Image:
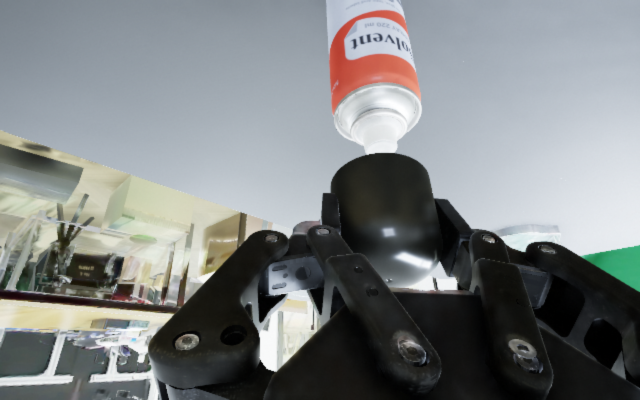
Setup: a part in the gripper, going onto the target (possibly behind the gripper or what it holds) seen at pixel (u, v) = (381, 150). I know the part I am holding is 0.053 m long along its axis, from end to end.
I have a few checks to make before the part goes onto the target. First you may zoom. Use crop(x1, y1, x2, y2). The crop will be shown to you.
crop(270, 80, 470, 280)
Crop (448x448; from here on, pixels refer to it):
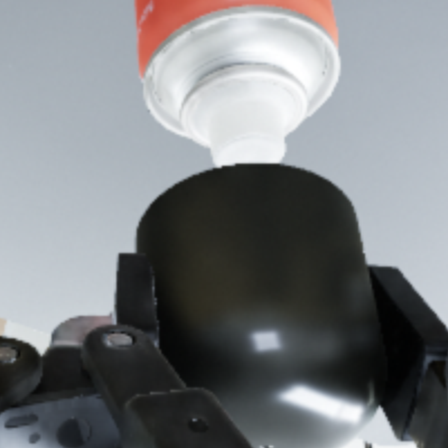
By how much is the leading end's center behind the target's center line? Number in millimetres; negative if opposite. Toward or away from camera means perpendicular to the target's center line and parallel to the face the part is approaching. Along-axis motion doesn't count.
2.9
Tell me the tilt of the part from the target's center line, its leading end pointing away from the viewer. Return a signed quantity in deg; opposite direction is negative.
12.2
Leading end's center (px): (244, 240)
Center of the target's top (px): (249, 157)
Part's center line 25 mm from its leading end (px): (253, 328)
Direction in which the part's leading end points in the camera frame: [0.03, -0.79, 0.61]
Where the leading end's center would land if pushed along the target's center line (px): (235, 166)
